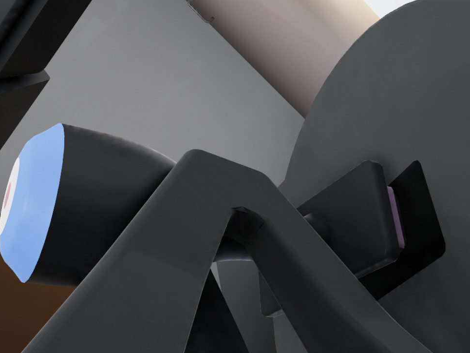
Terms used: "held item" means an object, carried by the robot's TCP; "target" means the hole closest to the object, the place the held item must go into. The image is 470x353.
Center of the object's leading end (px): [344, 249]
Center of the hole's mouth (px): [372, 250]
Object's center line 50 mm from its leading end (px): [85, 208]
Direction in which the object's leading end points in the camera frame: [0.81, 0.21, 0.55]
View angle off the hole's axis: 56 degrees
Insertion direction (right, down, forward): [0.89, 0.15, 0.43]
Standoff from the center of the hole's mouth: 0.0050 m
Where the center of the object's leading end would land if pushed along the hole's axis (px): [365, 251]
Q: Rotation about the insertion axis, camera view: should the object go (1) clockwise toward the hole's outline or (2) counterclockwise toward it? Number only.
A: 2
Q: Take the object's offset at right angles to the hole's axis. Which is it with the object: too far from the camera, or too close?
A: Too far from the camera, 2.7 mm.
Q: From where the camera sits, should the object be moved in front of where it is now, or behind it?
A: in front
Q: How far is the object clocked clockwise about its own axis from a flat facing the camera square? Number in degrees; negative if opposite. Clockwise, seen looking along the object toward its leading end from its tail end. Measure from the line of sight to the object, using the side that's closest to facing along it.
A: -26
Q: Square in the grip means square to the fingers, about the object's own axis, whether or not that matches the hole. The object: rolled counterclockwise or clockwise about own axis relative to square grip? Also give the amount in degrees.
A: Clockwise, 20 degrees
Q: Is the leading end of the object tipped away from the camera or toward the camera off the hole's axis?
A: Away
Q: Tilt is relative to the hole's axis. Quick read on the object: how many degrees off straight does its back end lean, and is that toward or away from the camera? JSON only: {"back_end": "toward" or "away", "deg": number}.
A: {"back_end": "toward", "deg": 9}
